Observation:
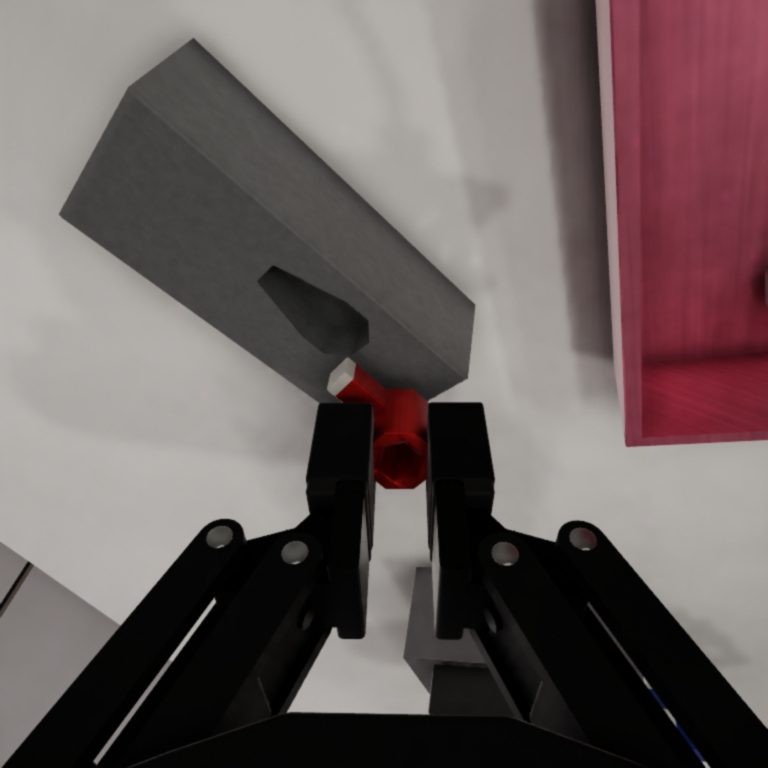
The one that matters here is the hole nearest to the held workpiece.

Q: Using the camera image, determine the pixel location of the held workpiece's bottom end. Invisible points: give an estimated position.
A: (381, 400)
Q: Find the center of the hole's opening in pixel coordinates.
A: (314, 312)
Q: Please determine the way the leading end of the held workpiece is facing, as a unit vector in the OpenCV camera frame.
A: [0.03, -0.49, 0.87]
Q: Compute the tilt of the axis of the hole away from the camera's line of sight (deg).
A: 42
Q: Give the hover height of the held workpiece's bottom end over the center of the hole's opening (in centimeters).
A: 0.9
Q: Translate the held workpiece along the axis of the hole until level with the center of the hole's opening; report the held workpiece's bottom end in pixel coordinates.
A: (389, 367)
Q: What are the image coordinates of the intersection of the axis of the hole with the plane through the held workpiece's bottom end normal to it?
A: (301, 345)
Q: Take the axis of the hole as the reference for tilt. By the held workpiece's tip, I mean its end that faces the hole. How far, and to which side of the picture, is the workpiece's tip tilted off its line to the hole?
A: 3° to the left
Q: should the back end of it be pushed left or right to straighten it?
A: left
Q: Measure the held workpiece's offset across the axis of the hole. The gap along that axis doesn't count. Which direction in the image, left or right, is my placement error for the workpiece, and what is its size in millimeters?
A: Right, 17 mm
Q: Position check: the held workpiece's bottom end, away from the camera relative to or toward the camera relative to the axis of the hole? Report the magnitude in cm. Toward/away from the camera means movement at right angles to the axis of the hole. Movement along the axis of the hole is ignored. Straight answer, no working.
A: 0.8 cm away
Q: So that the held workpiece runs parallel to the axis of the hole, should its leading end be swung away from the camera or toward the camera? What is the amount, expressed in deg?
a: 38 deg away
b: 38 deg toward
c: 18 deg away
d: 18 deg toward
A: d
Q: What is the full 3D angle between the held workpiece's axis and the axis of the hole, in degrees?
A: 19
